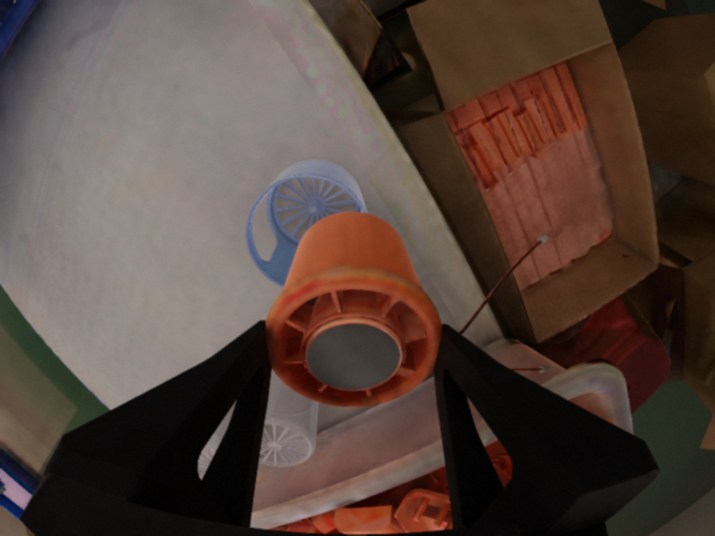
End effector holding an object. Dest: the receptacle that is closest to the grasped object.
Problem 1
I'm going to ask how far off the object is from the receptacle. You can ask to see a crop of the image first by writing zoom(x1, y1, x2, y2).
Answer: zoom(220, 90, 550, 420)
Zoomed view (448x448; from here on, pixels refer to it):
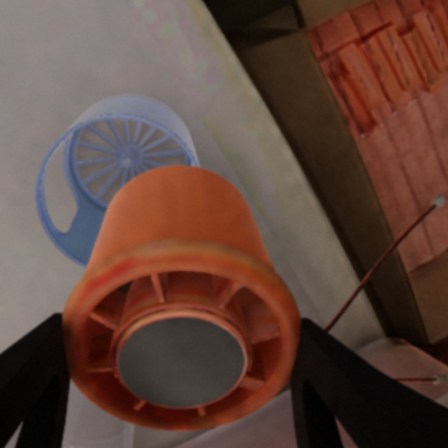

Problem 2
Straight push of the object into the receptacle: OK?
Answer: Not yet. Tilt the object's back end 6° toward the viewer, pivoting on its leading end. Move the object 20.0 mm to the left and 9.1 mm toward the viewer. Then push it straight in.

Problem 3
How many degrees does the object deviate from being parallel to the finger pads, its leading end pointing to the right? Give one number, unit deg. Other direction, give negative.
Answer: -1

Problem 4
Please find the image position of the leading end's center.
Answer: (178, 235)

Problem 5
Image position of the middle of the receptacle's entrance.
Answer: (119, 200)

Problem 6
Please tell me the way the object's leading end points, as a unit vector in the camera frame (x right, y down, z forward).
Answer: [-0.02, -0.51, 0.86]

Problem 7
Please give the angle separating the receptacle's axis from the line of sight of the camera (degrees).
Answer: 21

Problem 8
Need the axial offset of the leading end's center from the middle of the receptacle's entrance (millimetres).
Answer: 4.4

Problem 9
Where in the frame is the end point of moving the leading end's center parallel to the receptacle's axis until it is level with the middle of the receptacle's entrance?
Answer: (178, 230)

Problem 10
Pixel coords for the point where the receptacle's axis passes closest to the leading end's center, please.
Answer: (118, 204)
